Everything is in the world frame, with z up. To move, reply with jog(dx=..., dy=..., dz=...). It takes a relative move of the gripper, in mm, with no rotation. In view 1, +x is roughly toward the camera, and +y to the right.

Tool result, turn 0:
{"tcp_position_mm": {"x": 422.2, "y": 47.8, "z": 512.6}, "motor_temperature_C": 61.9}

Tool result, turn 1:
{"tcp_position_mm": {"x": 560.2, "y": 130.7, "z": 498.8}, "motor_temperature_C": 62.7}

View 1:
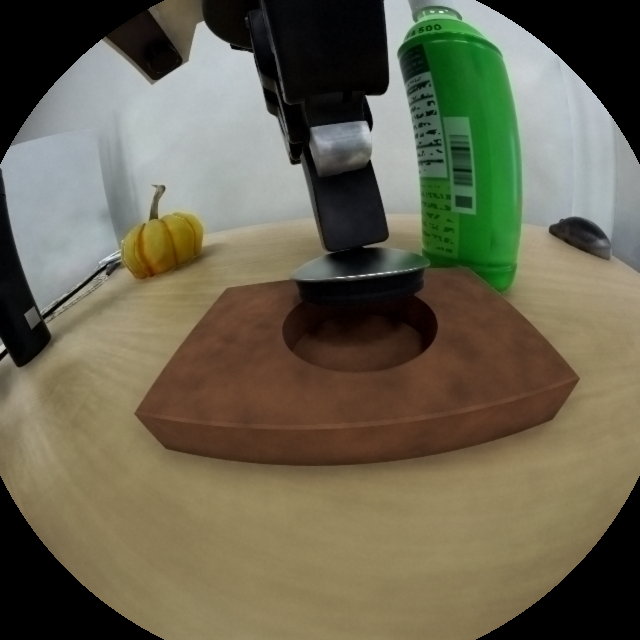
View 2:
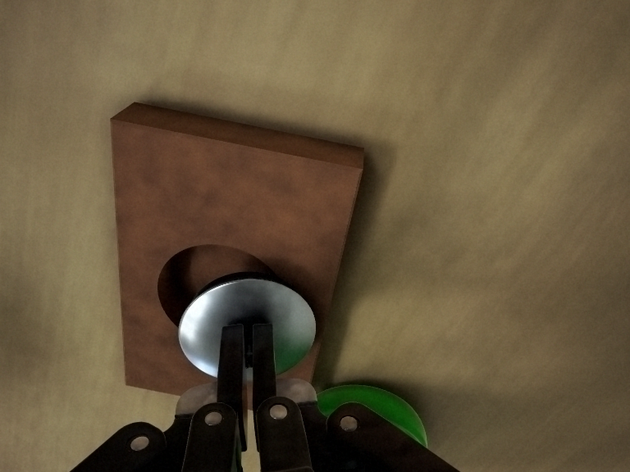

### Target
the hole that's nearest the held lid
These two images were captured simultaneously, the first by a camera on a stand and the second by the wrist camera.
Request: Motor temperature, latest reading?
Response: 62.7 C
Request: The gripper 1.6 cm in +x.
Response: jog(dx=16.0, dy=0.0, dz=0.0)
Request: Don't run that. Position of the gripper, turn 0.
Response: {"x": 422.2, "y": 47.8, "z": 512.6}
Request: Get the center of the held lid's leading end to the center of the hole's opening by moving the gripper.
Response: jog(dx=11.7, dy=-2.4, dz=-5.4)
